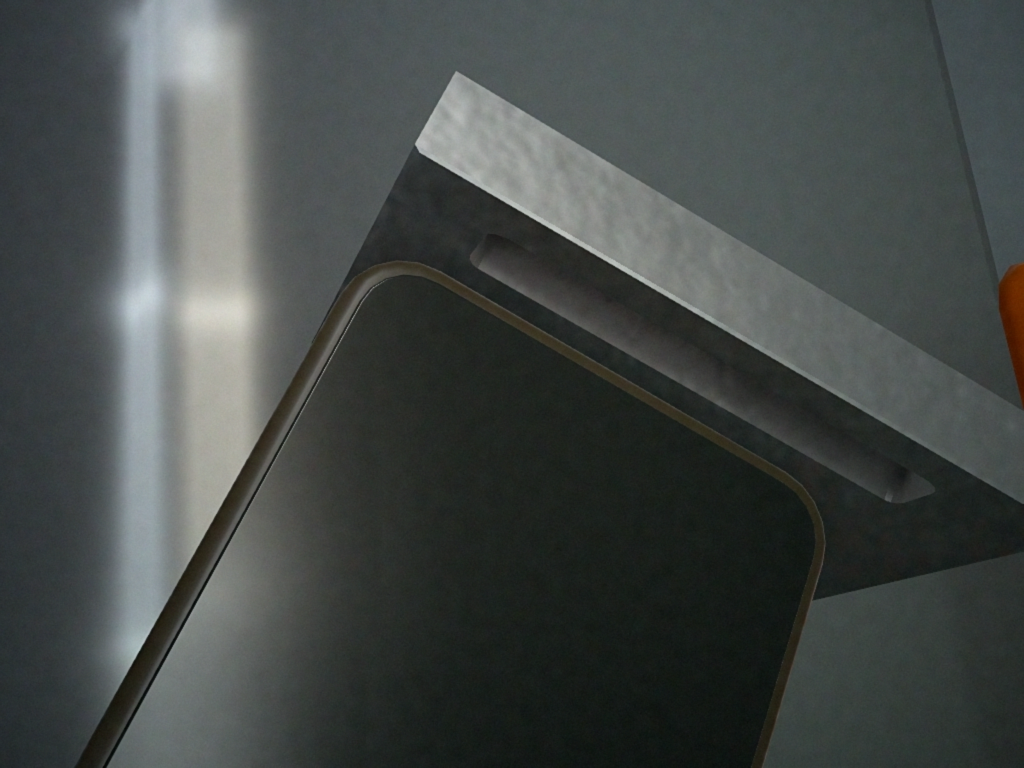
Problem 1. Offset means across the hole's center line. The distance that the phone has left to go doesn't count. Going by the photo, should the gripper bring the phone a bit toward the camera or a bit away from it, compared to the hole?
A bit away from the camera, 6.6 mm.
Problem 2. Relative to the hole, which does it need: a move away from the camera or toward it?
away
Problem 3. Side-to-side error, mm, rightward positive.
-12.8 mm
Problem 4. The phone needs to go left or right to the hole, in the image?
Right
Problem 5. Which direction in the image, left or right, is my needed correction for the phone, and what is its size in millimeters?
Right, 12.8 mm
